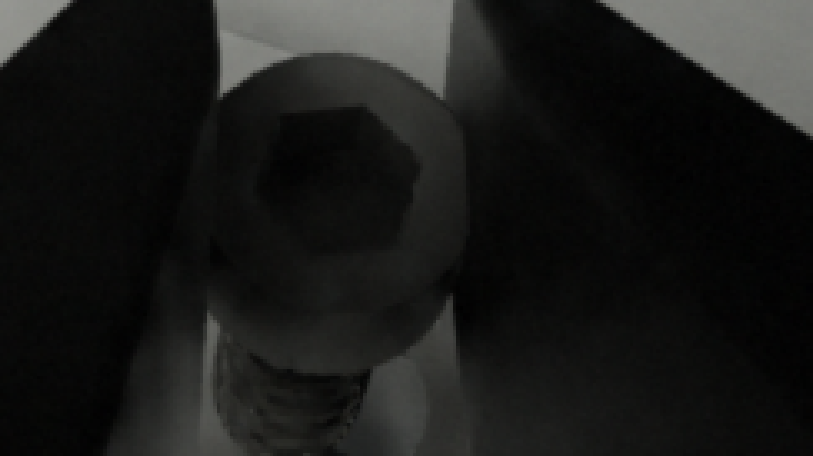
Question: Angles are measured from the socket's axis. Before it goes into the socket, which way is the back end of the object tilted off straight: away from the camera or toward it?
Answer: The back end is tilted 11° toward the camera.
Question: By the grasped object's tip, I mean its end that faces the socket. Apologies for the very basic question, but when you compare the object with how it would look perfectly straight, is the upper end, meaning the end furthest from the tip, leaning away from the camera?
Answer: No
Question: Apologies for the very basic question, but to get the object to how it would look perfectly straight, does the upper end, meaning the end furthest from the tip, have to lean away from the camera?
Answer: Yes
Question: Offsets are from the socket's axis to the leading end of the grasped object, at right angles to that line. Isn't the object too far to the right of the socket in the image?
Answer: No
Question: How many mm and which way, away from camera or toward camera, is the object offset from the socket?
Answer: 5.1 mm toward the camera.
